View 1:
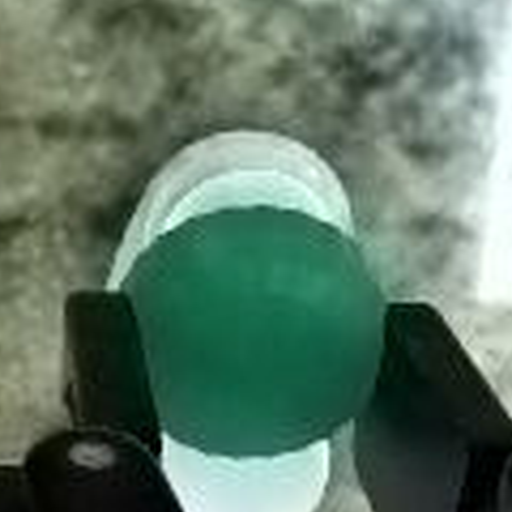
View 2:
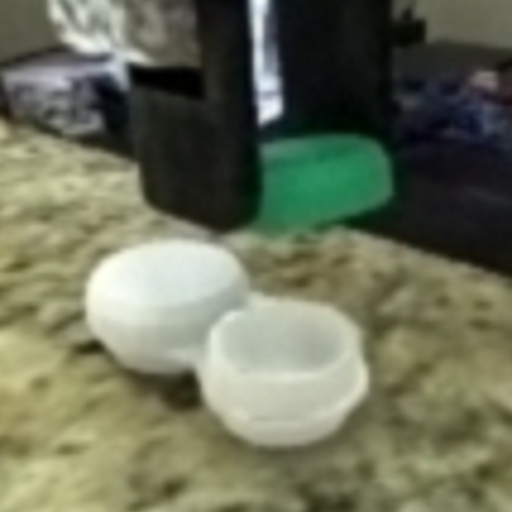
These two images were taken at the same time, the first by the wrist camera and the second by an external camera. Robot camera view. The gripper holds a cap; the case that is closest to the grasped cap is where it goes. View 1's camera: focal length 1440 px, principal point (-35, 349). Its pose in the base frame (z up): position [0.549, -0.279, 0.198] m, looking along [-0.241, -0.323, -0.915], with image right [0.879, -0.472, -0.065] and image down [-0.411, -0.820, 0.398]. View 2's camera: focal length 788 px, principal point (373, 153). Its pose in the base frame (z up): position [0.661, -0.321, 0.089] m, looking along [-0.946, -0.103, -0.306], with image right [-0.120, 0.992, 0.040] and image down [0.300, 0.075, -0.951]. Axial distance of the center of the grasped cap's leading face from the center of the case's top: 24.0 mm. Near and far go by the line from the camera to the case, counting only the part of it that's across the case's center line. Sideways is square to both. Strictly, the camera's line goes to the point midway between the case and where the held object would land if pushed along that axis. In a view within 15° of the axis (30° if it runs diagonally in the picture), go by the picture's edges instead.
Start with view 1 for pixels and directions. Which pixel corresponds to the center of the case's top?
(248, 256)
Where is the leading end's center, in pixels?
(247, 318)
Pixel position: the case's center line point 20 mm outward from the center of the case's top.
(267, 312)
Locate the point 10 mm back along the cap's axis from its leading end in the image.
(253, 370)
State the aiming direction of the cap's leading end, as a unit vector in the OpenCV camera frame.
[0.08, -0.60, 0.79]
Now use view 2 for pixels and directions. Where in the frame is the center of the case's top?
(285, 335)
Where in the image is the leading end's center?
(301, 206)
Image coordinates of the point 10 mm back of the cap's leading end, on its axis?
(291, 148)
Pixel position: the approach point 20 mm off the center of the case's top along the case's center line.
(286, 231)
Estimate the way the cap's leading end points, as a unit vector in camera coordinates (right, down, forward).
[0.14, 0.98, 0.15]
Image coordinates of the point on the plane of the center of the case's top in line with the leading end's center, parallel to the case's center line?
(299, 330)
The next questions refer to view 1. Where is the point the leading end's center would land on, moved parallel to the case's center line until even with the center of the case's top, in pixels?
(226, 250)
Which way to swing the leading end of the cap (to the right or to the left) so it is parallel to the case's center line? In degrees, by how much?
left, 6 deg
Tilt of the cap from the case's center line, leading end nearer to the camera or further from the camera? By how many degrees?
nearer, 13 deg
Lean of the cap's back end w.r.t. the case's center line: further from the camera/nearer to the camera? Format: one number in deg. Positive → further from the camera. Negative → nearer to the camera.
13
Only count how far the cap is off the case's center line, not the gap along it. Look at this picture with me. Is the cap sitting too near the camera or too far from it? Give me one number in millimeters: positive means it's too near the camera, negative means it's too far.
+1.8 mm
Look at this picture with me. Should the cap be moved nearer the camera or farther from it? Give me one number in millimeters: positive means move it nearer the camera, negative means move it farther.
-1.8 mm
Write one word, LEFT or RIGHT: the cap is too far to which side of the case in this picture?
LEFT
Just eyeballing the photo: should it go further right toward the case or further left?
It should go further right.
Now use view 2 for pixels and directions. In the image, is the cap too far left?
No
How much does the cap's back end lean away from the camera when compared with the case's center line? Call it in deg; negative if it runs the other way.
10
